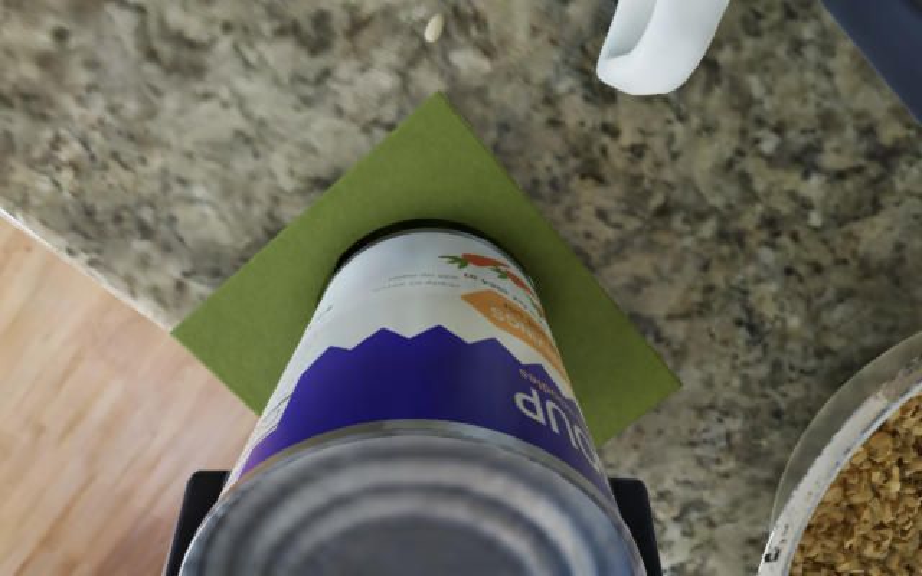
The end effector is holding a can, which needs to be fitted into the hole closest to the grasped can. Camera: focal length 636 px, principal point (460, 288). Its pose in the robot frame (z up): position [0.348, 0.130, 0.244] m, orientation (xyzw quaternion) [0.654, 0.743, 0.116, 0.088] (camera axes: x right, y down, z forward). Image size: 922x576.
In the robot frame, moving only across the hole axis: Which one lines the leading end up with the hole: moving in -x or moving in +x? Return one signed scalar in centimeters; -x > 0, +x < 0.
0.07
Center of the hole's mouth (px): (428, 331)
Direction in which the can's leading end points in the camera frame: [-0.02, -0.34, 0.94]
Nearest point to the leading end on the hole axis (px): (428, 337)
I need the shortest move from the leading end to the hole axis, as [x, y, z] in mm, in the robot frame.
[-0.7, -1.1, 0.0]
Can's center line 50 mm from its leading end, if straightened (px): (426, 413)
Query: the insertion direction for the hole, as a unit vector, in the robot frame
[0.00, 0.00, -1.00]
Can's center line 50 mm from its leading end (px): (426, 423)
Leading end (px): (431, 340)
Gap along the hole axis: 0.55 cm
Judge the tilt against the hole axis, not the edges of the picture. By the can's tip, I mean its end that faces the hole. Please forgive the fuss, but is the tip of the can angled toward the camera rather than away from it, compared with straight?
Yes
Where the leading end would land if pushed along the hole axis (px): (431, 333)
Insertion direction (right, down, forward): [-0.02, -0.29, 0.96]
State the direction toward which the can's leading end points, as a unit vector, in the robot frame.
[-0.05, -0.01, -1.00]
